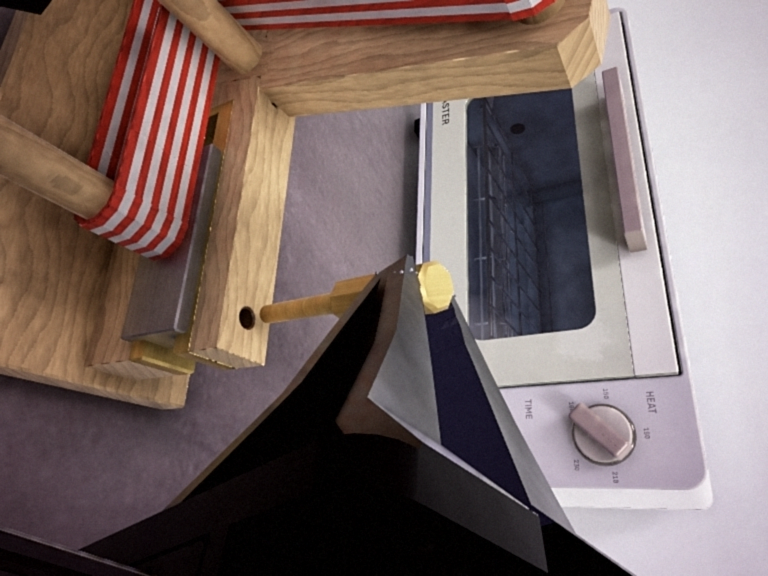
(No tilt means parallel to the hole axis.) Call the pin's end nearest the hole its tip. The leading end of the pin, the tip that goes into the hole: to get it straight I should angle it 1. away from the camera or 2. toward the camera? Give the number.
2

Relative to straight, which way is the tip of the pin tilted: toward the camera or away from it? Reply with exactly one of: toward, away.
away

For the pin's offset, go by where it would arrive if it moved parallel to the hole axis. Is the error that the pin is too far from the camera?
Yes
